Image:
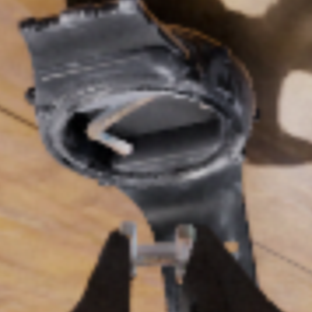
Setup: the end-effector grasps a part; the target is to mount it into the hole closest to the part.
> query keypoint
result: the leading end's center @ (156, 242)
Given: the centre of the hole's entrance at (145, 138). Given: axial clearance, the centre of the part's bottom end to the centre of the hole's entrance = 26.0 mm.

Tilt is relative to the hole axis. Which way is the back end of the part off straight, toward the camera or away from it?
Toward the camera, by 15°.

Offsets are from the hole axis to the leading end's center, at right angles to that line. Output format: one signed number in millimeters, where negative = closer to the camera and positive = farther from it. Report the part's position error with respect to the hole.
-5

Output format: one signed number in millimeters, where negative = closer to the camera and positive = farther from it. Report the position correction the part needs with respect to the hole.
5
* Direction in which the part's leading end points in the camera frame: [-0.03, -0.58, 0.81]
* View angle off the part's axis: 52 degrees
